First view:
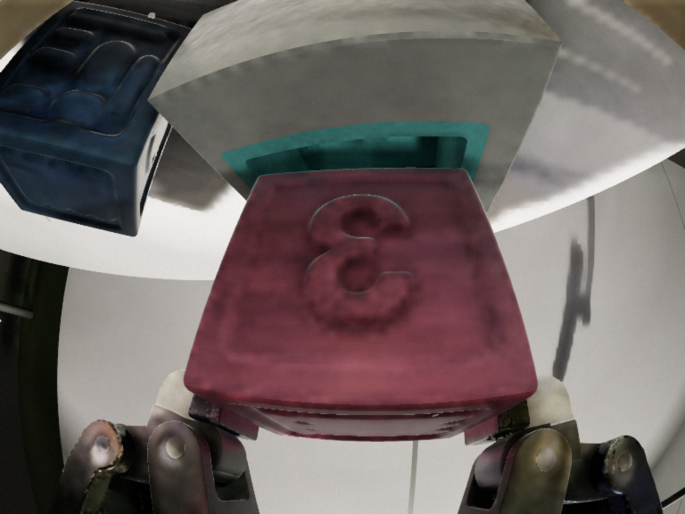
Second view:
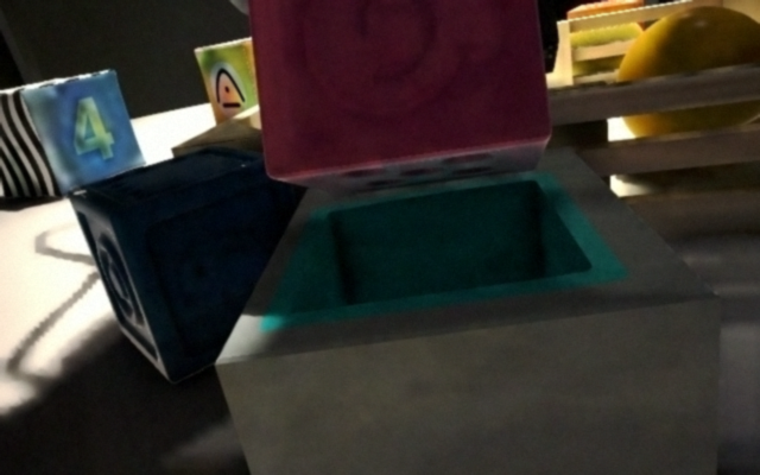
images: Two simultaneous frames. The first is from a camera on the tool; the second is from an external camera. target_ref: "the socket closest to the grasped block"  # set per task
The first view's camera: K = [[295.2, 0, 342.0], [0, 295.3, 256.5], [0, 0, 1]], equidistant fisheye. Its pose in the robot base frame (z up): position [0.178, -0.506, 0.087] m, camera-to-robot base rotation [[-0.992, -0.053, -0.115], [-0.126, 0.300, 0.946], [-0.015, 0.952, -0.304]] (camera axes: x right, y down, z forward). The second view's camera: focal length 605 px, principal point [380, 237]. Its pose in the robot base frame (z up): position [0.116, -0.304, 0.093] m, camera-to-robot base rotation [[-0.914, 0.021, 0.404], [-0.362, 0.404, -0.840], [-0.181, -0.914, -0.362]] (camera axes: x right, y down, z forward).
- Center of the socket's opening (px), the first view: [365, 199]
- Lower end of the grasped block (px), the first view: [365, 241]
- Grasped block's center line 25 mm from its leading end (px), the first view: [364, 314]
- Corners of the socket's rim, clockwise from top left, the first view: [240, 157], [469, 133], [443, 230], [307, 237]
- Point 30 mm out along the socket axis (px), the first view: [366, 292]
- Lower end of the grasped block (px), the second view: [421, 174]
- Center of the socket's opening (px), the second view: [432, 234]
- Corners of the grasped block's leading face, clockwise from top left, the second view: [264, 179], [554, 138], [537, 170], [339, 197]
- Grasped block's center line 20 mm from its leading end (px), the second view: [411, 85]
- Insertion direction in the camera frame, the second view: [0.18, 0.91, 0.36]
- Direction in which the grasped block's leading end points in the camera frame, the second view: [0.11, 0.99, -0.02]
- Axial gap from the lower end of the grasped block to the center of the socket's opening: 1.4 cm
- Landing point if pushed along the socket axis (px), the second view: [431, 234]
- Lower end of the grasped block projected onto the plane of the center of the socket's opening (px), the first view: [364, 199]
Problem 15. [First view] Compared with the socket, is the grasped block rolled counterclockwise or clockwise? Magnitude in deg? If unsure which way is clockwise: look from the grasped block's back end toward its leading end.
6 deg clockwise
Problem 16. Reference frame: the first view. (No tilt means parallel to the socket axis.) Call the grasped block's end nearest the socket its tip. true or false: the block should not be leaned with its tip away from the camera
true
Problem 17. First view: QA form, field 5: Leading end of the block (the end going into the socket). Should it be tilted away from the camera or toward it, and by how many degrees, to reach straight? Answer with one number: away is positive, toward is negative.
-23°
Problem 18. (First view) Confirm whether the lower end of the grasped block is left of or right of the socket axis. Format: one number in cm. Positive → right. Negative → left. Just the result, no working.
0.0
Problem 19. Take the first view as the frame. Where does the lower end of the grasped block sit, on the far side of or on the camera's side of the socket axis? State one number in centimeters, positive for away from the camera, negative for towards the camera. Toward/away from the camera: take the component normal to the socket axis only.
0.0
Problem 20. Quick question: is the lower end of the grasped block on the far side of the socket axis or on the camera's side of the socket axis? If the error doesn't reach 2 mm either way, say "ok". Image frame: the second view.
ok
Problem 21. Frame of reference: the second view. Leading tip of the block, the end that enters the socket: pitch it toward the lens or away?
Away
